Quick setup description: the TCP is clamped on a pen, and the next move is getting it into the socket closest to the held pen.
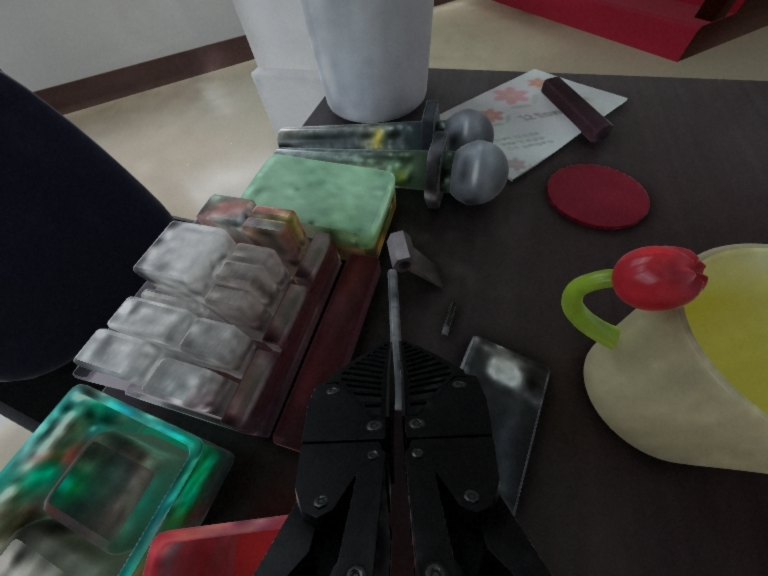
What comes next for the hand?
Swing the pen's tail end 7° to the right and 2° away from the viewer, pivoting on its leading end. Move the pen 9.6 mm to the right and 3.4 mm away from the viewer. Then slide it straight in.
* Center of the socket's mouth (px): [404, 265]
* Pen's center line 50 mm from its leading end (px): [395, 338]
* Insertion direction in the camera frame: [-0.16, -0.84, 0.52]
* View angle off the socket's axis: 55°
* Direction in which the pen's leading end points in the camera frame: [-0.03, -0.84, 0.55]
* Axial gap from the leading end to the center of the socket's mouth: 4.8 mm
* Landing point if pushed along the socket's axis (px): [391, 265]
